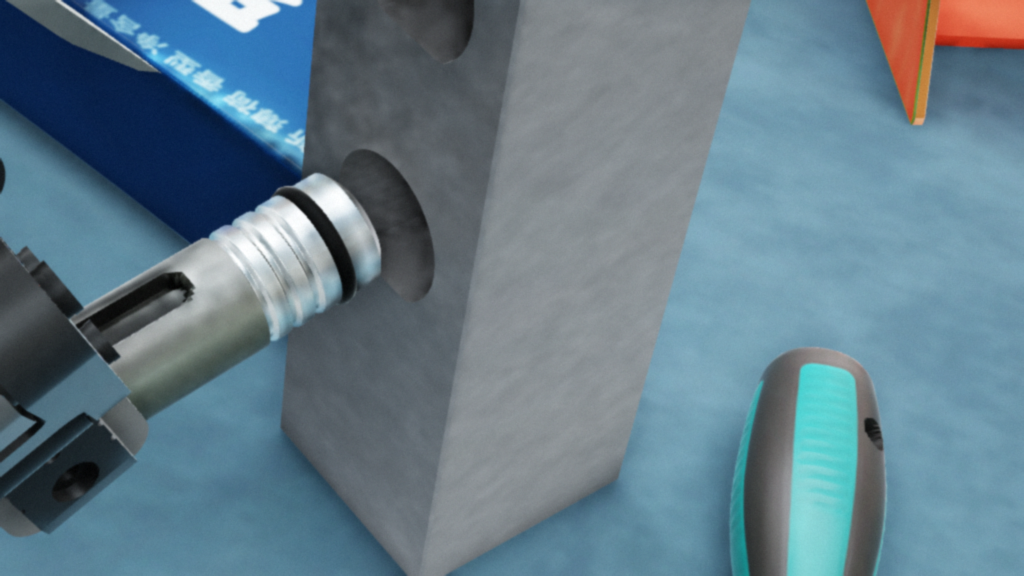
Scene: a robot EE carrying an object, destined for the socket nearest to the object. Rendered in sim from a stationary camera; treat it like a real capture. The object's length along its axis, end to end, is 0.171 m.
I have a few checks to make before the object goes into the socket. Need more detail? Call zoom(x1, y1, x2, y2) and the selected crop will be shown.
zoom(10, 0, 500, 490)
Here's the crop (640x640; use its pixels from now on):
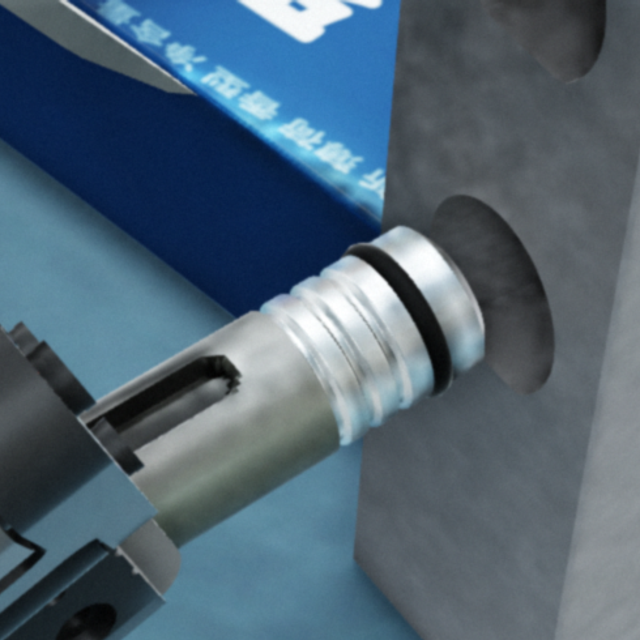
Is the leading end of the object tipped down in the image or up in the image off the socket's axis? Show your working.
Leading end at [447, 290]
30 mm back along its center line: [214, 429]
If it were straight, that would be at [209, 392]
The difference has a component of 36.3 px down in the image
At about 9.67 px/mm, that's 36.3 / 9.67 = 3.8 mm
Its rear end leans asin(3.8 / 30) = 7° that way, so its leading end points up in the image
Answer: Up
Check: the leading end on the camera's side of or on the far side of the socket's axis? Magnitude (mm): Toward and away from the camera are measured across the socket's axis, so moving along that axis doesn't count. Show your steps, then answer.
Leading end at [447, 290], socket at [490, 295]
Gap along the axis ≈ 6.3 mm
Pushed straight in, it lands at [494, 270]
Its miss has a component of 13.6 px towards the camera
Scale that way ≈ 4.32 px/mm
Offset = 13.6 / 4.32 = 3.1 mm
Answer: Camera's side, 3.1 mm
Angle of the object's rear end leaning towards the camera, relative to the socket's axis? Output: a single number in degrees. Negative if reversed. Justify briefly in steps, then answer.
If it were straight, the object would be seen about 62° from end-on
It's seen about 70° from end-on
Its rear end leans 70 - 62 = 8° away from the camera, so its leading end points towards the camera
Answer: -8
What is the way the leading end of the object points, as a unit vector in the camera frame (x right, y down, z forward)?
[0.78, -0.50, 0.38]
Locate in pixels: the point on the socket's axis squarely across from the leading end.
[444, 315]
